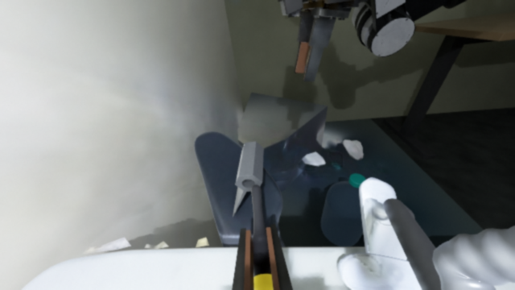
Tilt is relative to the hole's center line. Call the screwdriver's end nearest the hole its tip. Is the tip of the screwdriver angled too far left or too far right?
Too far left
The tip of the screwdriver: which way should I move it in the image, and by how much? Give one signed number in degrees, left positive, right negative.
-7°
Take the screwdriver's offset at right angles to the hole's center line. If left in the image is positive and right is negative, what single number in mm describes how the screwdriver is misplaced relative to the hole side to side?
-7.0 mm
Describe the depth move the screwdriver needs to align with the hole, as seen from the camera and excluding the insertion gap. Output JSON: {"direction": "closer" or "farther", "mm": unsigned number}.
{"direction": "farther", "mm": 2.9}
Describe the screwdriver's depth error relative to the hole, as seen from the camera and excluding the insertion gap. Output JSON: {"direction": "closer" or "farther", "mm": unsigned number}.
{"direction": "closer", "mm": 2.9}
